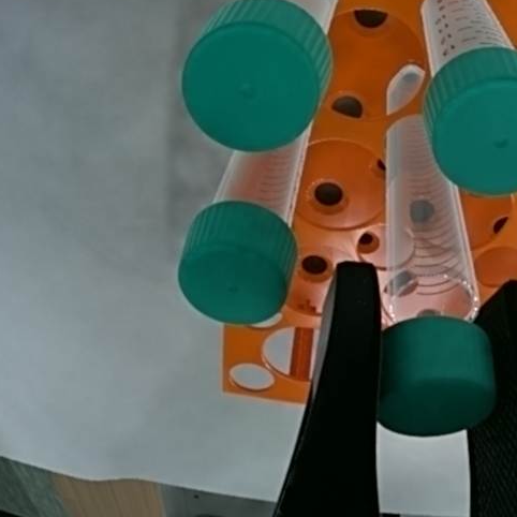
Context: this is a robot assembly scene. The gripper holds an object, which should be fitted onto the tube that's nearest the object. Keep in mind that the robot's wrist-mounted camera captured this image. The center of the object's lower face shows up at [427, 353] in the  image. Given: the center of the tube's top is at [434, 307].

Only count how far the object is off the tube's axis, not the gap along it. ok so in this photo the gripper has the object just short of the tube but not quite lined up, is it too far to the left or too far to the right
too far to the left
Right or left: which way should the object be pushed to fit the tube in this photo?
It should be pushed to the right.
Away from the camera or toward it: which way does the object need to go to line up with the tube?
toward
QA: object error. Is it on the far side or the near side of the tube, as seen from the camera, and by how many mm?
Far side, 1.7 mm
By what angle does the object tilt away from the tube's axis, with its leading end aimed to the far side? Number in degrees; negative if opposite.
-6
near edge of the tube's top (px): [431, 273]
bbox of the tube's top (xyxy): [387, 273, 479, 338]
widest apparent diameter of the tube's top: 92 px
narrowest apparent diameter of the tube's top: 65 px
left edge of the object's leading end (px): [365, 360]
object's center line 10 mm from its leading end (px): [434, 404]
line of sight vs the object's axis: 55°
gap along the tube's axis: 9.1 mm
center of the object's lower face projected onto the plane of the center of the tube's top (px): [424, 315]
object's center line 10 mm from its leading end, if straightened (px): [432, 401]
